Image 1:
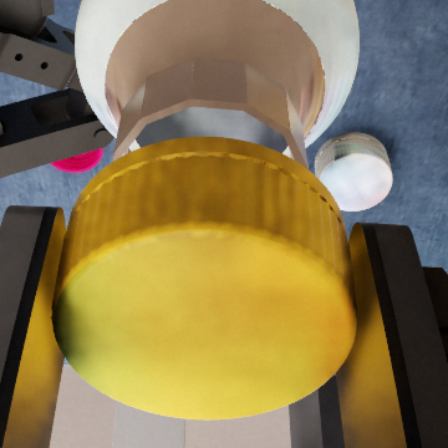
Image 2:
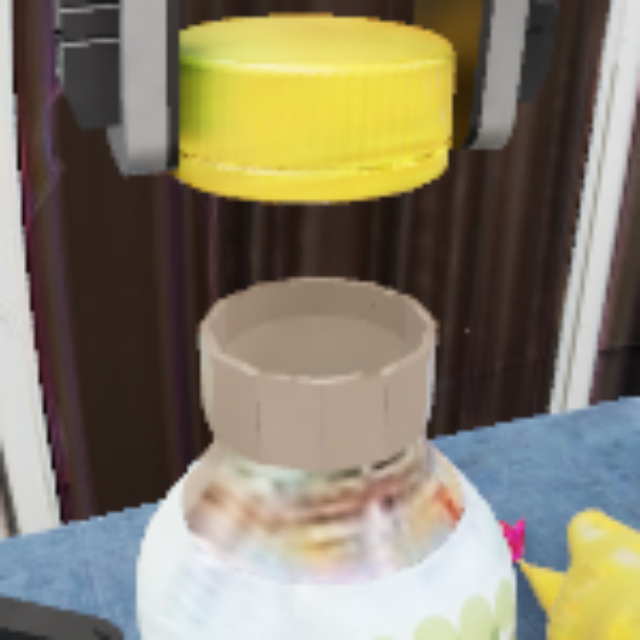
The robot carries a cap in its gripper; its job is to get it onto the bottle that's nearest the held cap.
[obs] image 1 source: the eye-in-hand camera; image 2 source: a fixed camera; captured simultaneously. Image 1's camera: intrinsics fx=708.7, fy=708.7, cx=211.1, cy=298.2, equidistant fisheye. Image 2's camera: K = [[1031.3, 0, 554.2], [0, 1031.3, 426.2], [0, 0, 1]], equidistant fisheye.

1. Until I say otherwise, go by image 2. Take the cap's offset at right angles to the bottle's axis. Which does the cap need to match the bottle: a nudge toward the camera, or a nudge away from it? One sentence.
It needs a nudge toward the camera.
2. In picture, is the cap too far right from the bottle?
No
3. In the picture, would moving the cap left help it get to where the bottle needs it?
No
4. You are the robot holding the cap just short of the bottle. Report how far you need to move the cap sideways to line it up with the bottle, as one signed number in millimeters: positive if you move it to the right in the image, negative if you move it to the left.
+2 mm
